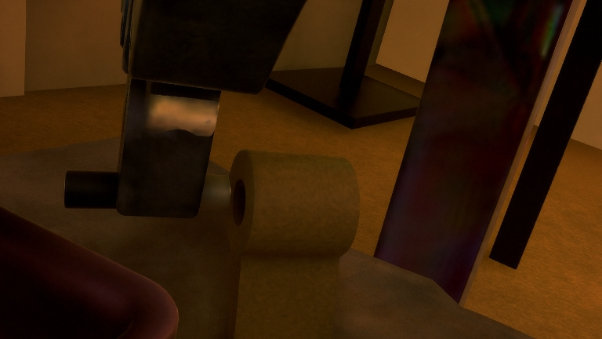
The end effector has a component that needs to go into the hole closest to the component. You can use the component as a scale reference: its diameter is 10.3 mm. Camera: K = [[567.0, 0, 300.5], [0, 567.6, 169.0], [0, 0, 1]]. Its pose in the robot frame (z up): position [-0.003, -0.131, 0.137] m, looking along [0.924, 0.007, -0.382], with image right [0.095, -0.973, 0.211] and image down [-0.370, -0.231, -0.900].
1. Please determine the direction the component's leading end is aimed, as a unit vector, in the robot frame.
[0.40, -0.91, 0.03]
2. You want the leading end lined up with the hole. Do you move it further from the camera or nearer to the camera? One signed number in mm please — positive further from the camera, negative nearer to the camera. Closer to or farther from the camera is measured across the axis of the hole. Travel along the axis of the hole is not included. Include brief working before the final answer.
Leading end at [229, 192], hole at [238, 202]
Gap along the axis ≈ 3.8 mm
Pushed straight in, it lands at [242, 193]
Its miss has a component of 3.2 px nearer to the camera
Scale that way ≈ 0.91 px/mm
Offset = 3.2 / 0.91 = 3.5 mm
Final answer: 3.5
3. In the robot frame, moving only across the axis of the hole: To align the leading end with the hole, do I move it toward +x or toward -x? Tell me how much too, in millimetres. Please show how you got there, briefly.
Move toward the bottom of the picture ≈ 2.7 mm, along [-0.42, -0.19, -0.89]
Move further from the camera ≈ 3.5 mm, along [0.81, 0.36, -0.46]
x: 2.7 × -0.42 + 3.5 × 0.81 = 1.7 mm
Final answer: +x, 1.7 mm
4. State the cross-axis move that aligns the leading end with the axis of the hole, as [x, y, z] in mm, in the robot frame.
[1.7, 0.7, -4.0]
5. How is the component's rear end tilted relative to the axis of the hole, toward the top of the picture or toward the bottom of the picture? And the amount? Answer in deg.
Down, 1°
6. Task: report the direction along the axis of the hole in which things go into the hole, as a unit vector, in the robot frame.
[0.40, -0.92, 0.00]
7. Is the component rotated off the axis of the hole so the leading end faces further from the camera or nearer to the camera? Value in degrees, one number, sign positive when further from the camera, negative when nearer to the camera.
-1
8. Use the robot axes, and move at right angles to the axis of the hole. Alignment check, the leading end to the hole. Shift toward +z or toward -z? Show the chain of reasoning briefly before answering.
Move toward the bottom of the picture ≈ 2.7 mm, along [-0.42, -0.19, -0.89]
Move further from the camera ≈ 3.5 mm, along [0.81, 0.36, -0.46]
z: 2.7 × -0.89 + 3.5 × -0.46 = -4.0 mm
Final answer: -z
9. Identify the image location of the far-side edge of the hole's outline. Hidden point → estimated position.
[232, 201]
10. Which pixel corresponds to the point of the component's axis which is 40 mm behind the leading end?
[82, 189]
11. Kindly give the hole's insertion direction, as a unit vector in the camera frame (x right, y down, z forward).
[0.93, 0.06, 0.37]
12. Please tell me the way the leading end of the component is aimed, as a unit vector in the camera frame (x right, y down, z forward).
[0.93, 0.04, 0.35]
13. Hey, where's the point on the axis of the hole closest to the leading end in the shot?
[226, 201]
